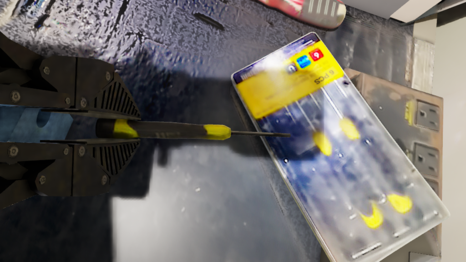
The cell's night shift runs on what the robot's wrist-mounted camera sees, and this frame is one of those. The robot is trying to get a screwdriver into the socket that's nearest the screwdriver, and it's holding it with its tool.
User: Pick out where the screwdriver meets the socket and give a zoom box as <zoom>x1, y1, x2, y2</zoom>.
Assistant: <zoom>0, 40, 170, 210</zoom>
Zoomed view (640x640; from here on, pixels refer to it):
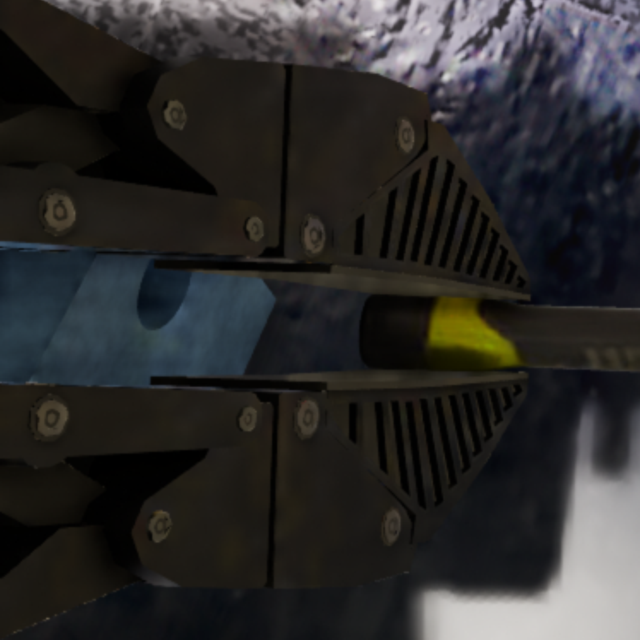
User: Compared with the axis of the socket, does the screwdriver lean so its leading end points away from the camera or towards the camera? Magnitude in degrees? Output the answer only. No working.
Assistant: away, 1°
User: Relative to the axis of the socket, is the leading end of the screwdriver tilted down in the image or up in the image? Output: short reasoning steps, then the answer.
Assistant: Leading end at (370, 330)
30 mm back along its center line: (534, 337)
If it were straight, that would be at (529, 369)
The difference has a component of 32.2 px up in the image
At about 5.18 px/mm, that's 32.2 / 5.18 = 6.2 mm
Its back end leans asin(6.2 / 30) = 12° that way, so its leading end points down in the image
Answer: down
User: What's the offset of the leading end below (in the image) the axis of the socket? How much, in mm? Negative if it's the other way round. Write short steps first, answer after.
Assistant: Leading end at (370, 330), socket at (165, 283)
Gap along the axis ≈ 36.4 mm
Pushed straight in, it lands at (165, 281)
Its miss has a component of 2.5 px up in the image
Scale that way ≈ 5.48 px/mm
Offset = 2.5 / 5.48 = 0.5 mm
Answer: -0.5
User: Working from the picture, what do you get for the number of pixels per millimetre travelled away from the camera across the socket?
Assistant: 2.7
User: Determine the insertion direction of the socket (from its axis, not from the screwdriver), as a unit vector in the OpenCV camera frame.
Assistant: [-0.96, -0.25, -0.16]
